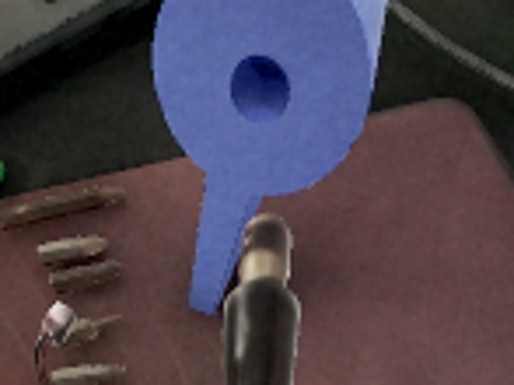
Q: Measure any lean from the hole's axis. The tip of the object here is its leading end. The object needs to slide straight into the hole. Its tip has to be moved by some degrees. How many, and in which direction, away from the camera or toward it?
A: 3 degrees, toward the camera.

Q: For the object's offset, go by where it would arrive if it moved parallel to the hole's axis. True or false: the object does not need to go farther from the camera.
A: True

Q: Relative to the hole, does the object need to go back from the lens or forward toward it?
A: Forward toward the lens, 7.1 mm.

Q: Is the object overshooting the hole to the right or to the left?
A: right

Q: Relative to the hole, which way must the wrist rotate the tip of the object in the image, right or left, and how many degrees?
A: Right, 6 degrees

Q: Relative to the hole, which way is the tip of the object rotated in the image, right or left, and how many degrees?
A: Left, 6 degrees
